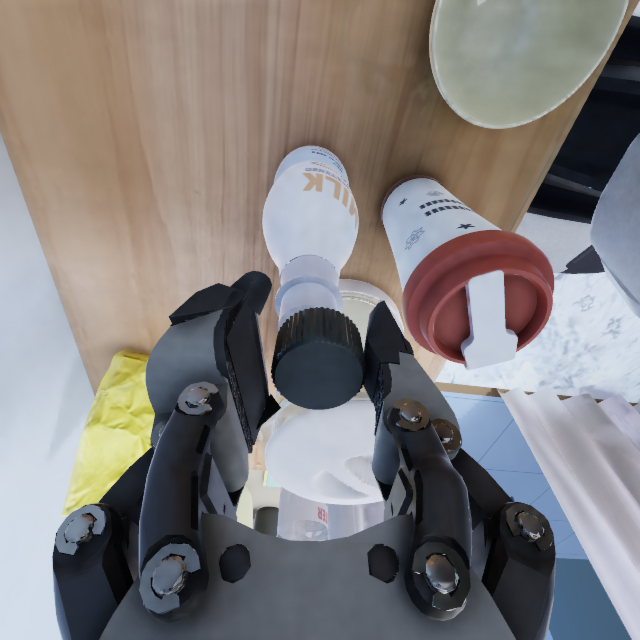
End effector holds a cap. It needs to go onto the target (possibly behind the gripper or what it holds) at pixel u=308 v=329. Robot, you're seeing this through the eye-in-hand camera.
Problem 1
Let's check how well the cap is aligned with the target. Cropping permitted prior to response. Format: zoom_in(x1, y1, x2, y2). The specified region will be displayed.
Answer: zoom_in(240, 210, 440, 410)
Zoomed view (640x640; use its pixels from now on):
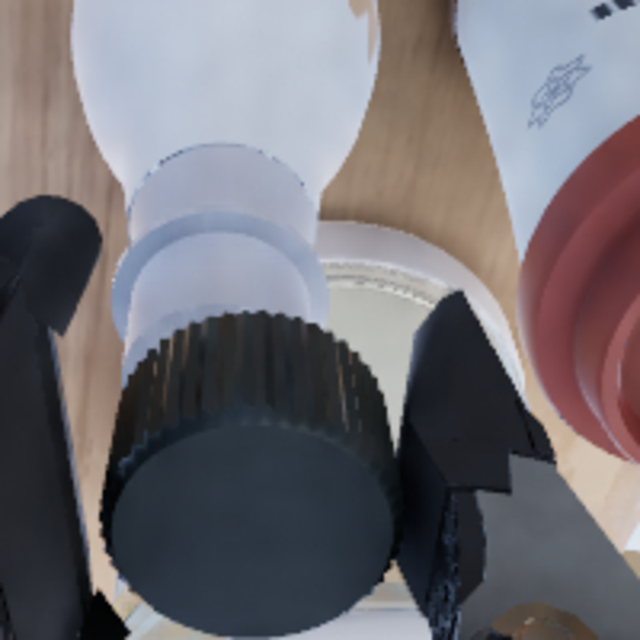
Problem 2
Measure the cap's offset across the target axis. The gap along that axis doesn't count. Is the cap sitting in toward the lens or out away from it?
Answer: in
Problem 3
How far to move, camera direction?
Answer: 8.0 mm away from the camera.
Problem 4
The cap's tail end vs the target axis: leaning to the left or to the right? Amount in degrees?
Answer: 1° left
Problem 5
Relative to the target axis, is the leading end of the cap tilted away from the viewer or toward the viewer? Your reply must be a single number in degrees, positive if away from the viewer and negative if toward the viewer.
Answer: 6
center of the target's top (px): x=218, y=383
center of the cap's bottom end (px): x=252, y=426
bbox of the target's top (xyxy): [120, 303, 316, 455]
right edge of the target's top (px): x=316, y=384
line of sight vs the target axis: 39°
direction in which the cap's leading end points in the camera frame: [0.00, -0.53, 0.85]
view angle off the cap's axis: 36°
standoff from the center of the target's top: 17.8 mm
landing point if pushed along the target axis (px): x=250, y=335
